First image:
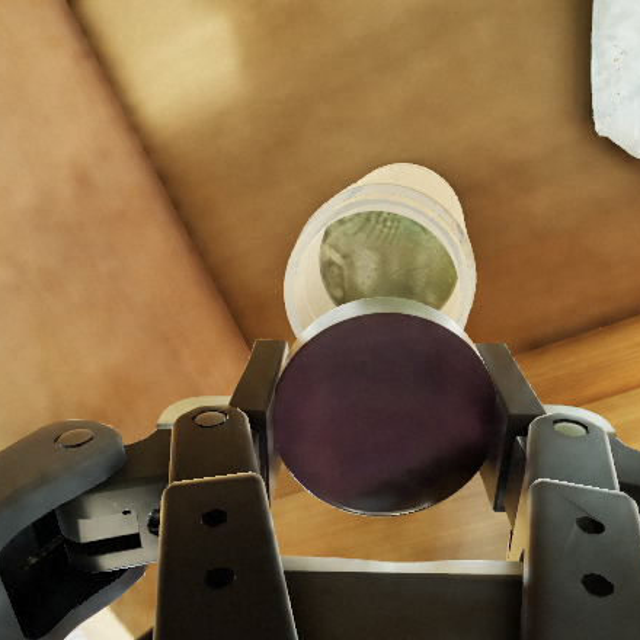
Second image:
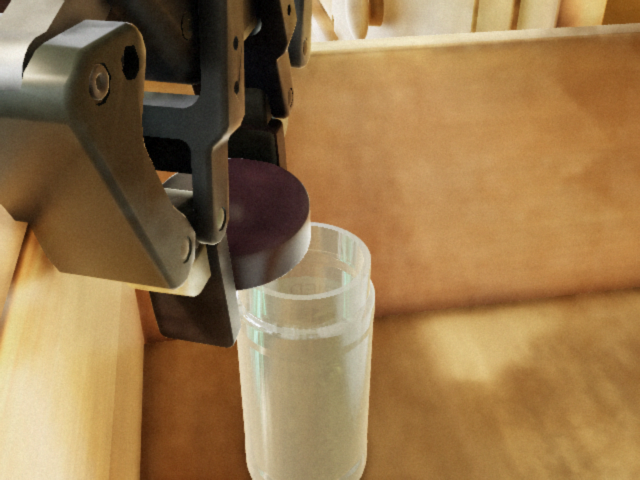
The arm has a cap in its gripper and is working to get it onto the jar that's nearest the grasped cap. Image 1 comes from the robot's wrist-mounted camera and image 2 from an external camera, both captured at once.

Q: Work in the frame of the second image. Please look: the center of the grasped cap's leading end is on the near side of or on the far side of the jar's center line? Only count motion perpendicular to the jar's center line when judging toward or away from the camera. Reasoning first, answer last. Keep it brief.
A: The second image: leading end at (232, 236), jar at (303, 257)
The first image: leading end at (382, 399), jar at (375, 299)
Let g be the gap along the axis, d the offset away from the second image's camera, and s the offset to the right in the second image
s ≈ -19.7 mm
In the second image it looks 6.4 mm out along the axis: 0.81 g + 0.58 d + 0.03 s = 6.4
In the first image it looks 8.0 mm across the axis (right is positive): -0.81 d - 0.58 s = 8.0
Solving: g = 5.6 mm, d = 4.2 mm
Final answer: far side
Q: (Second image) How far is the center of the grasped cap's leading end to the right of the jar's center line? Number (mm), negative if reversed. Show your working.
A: Leading end at (232, 236), jar at (303, 257)
Gap along the axis ≈ 5.8 mm
Pushed straight on, it lands at (234, 253)
Its miss has a component of 68.9 px left
Scale that way ≈ 3.5 px/mm
Offset = 68.9 / 3.5 = 19.7 mm
Final answer: -19.7
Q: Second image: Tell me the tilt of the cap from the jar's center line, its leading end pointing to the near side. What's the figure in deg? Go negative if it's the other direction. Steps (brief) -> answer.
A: If it were straight, the cap would be seen about 56° from end-on
It's seen about 49° from end-on
Its rear end leans 56 - 49 = 7° to the near side, so its leading end points to the far side
Final answer: -7
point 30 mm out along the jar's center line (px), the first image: (357, 352)
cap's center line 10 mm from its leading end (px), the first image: (384, 420)
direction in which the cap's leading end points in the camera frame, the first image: [0.01, -0.44, 0.90]
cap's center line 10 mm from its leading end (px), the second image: (230, 208)
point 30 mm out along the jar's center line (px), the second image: (301, 164)
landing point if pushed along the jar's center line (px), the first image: (384, 388)
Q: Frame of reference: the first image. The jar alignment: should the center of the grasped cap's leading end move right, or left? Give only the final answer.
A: left
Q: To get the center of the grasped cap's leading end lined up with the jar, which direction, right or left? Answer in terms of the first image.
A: left
